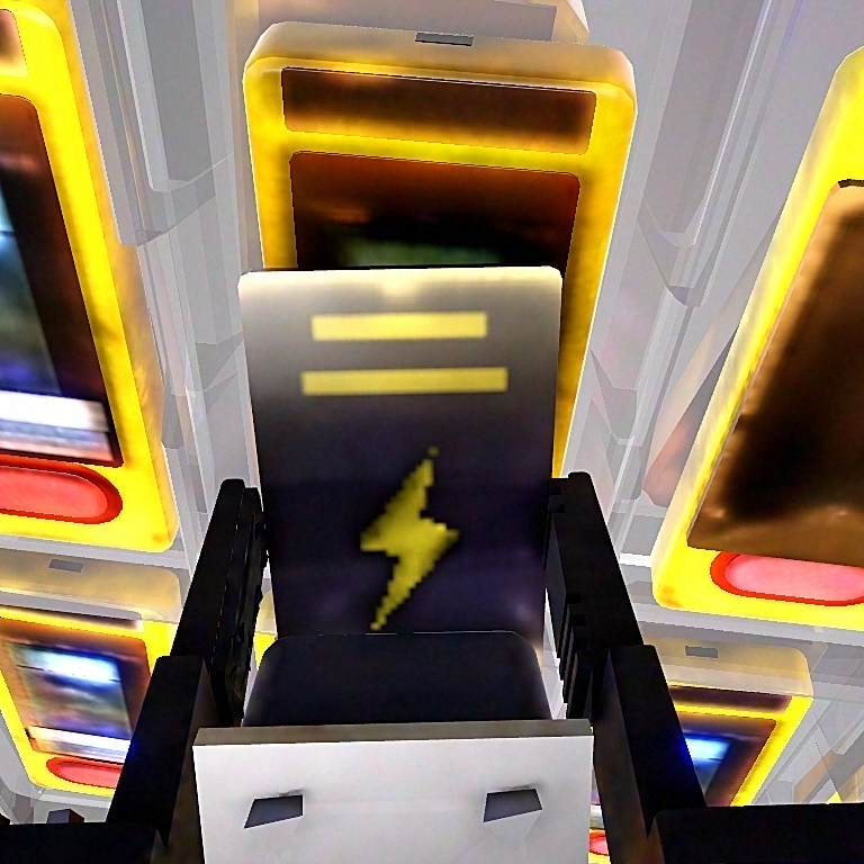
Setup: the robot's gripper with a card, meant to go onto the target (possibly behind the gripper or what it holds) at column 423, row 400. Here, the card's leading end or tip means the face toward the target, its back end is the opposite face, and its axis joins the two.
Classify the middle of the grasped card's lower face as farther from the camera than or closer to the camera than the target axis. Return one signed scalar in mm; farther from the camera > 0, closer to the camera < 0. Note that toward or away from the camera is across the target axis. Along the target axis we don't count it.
0.4
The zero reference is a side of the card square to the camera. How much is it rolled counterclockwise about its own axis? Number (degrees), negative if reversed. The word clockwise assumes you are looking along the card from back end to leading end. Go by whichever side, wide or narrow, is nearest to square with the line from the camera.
2
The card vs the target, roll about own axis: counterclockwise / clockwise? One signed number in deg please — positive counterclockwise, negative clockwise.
4
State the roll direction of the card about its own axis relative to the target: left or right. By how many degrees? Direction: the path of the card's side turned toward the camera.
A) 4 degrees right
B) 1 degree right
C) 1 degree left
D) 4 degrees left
D
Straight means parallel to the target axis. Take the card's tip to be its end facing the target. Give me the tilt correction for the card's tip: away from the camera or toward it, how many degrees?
Toward the camera, 19°
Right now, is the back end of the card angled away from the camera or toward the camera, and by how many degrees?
Toward the camera, 19 degrees
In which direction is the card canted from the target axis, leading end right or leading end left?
Left
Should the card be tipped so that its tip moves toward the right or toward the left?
Its tip should move toward the right.
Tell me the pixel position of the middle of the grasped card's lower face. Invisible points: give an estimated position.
(407, 517)
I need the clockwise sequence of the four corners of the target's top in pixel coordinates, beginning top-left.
(237, 53), (644, 86), (535, 607), (296, 582)
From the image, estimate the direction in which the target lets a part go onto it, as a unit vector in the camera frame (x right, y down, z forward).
[0.09, -0.71, 0.70]
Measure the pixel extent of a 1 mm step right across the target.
5.2
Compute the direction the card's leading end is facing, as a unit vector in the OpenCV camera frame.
[-0.02, -0.45, 0.89]
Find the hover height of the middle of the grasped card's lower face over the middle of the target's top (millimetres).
28.6 mm
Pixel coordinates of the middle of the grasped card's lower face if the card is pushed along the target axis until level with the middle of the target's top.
(424, 402)
